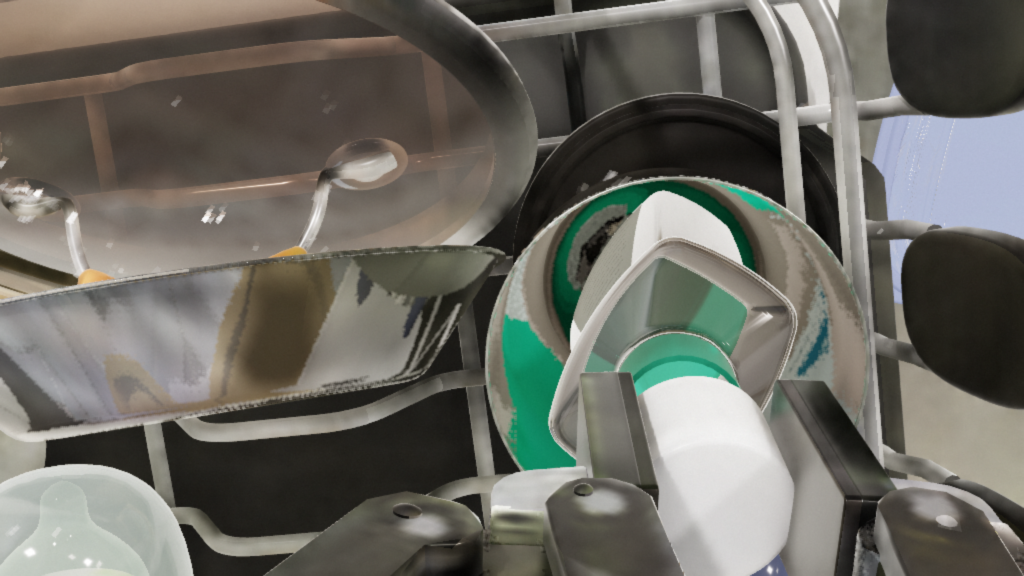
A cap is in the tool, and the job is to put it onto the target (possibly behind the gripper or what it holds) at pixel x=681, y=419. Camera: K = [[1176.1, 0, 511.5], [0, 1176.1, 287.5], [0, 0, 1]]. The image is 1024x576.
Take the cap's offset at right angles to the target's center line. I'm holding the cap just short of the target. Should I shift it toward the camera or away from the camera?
I should shift it toward the camera.
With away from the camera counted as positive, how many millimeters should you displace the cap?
-2 mm
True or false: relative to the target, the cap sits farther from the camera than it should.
True
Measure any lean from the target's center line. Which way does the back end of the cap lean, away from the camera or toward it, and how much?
Away from the camera, 13 degrees.
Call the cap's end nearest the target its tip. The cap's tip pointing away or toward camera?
toward
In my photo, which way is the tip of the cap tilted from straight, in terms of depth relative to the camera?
Toward the camera
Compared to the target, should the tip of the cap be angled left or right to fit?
Right.
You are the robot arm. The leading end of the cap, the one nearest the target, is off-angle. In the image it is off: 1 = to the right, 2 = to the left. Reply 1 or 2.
2
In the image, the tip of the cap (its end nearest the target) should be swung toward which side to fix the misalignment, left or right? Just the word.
right
